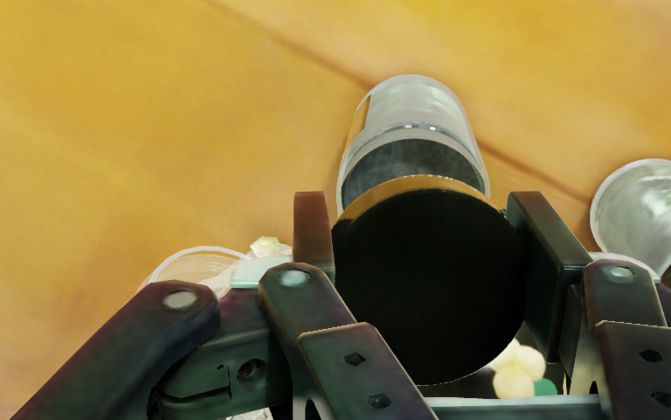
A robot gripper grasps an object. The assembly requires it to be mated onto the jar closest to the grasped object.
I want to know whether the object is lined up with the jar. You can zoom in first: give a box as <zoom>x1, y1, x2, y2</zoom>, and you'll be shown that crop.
<zoom>190, 20, 540, 370</zoom>
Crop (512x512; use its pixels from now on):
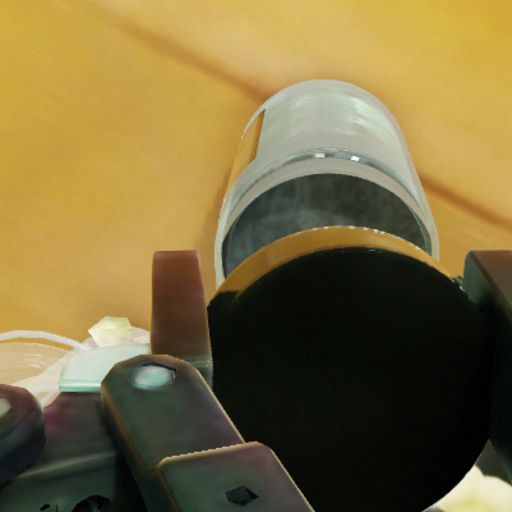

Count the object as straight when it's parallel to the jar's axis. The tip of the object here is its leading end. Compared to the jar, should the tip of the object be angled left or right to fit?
Right.

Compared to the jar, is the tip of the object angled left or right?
Left.

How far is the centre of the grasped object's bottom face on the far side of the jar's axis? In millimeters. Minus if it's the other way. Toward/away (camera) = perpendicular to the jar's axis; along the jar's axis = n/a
4

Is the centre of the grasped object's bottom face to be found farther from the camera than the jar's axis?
Yes

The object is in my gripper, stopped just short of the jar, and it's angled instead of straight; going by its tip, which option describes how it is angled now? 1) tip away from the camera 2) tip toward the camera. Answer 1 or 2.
1
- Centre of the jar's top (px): (326, 266)
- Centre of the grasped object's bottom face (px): (335, 365)
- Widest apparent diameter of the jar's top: 201 px
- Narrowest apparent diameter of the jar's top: 186 px
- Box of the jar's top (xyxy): [228, 170, 426, 357]
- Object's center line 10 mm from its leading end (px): (345, 390)
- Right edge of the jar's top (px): (428, 261)
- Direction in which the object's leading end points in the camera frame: [-0.05, -0.28, 0.96]
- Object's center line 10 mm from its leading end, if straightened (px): (336, 394)
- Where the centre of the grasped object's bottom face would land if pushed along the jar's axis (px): (331, 289)
